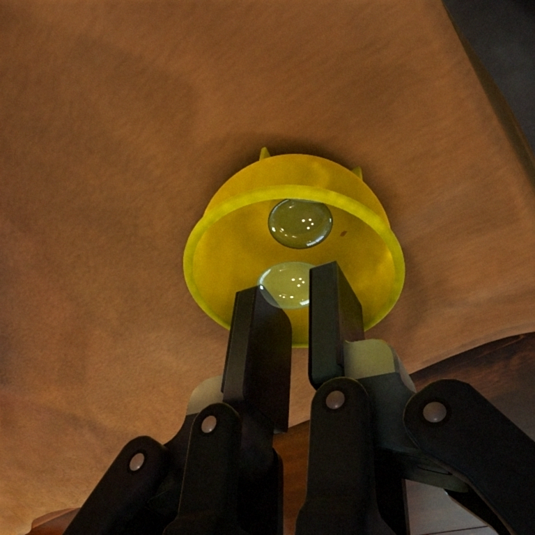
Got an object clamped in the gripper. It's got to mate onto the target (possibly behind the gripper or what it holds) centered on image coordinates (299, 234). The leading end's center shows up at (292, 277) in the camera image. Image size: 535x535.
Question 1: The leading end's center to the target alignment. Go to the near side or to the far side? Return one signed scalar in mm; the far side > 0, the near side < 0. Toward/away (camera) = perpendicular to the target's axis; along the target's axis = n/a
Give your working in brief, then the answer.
Leading end at (292, 277), target at (299, 234)
Gap along the axis ≈ 14.5 mm
Pushed straight on, it lands at (294, 245)
Its miss has a component of 10.5 px to the far side
Scale that way ≈ 2.45 px/mm
Offset = 10.5 / 2.45 = 4.3 mm
Final answer: -4.3

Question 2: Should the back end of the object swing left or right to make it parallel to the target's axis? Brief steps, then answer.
Leading end at (292, 277)
10 mm back along its center line: (293, 307)
If it were straight, that would be at (290, 303)
The difference has a component of 3.3 px right
At about 3.6 px/mm, that's 3.3 / 3.6 = 0.9 mm
Its back end leans asin(0.9 / 10) = 5° that way, so its leading end points left
Final answer: left

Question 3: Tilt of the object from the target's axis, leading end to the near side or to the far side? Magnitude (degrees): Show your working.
If it were straight, the object would be seen about 45° from end-on
It's seen about 56° from end-on
Its back end leans 56 - 45 = 11° to the far side, so its leading end points to the near side
Final answer: 11° to the near side

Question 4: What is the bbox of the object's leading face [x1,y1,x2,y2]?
[257, 257, 326, 295]

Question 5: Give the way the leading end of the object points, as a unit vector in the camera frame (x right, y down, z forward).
[-0.01, -0.82, 0.58]

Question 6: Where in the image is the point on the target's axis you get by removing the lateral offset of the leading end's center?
(297, 267)
